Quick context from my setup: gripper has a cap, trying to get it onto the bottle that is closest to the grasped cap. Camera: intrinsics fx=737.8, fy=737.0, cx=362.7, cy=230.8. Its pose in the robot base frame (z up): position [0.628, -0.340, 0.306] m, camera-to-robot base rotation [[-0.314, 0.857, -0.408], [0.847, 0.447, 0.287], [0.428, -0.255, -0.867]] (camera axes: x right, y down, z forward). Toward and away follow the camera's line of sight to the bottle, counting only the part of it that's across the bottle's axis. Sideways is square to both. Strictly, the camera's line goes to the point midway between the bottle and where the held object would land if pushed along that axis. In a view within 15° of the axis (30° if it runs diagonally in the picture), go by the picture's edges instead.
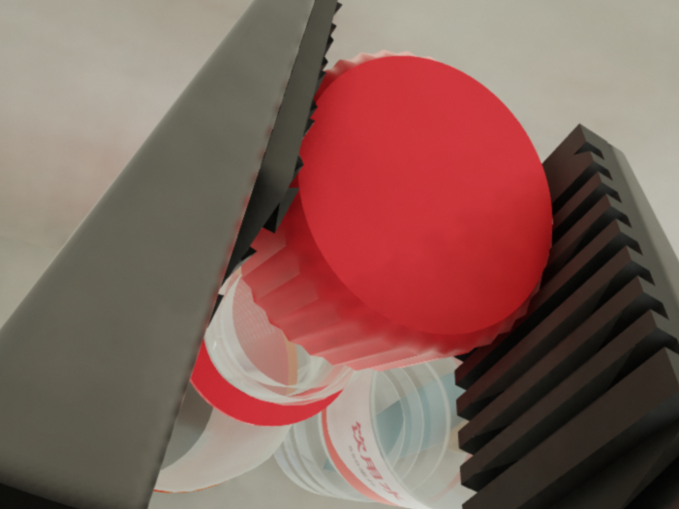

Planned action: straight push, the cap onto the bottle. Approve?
Not yet. Shift the cap 6 mm toward the bottom of the picture and 3 mm to the far side. Then slide it straight on.
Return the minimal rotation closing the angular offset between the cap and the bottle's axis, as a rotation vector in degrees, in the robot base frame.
[0, 1, 0]
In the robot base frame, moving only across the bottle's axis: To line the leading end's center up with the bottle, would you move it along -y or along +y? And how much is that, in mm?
+y, 6 mm
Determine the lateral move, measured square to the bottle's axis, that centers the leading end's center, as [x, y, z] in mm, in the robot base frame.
[1.4, 6.1, 0.0]
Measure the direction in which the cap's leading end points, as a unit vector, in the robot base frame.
[0.01, 0.00, -1.00]
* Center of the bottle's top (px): (305, 312)
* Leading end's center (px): (360, 235)
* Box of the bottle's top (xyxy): [221, 230, 381, 399]
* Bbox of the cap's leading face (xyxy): [226, 109, 474, 372]
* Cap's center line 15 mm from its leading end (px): (428, 193)
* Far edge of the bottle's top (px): (371, 277)
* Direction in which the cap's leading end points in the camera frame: [-0.43, 0.27, 0.86]
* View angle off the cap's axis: 30.0 degrees
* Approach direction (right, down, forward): [-0.43, 0.26, 0.87]
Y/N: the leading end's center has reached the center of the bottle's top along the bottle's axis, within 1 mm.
No
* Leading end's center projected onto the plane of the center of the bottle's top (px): (272, 286)
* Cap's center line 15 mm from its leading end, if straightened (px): (428, 195)
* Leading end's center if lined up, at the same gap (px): (401, 269)
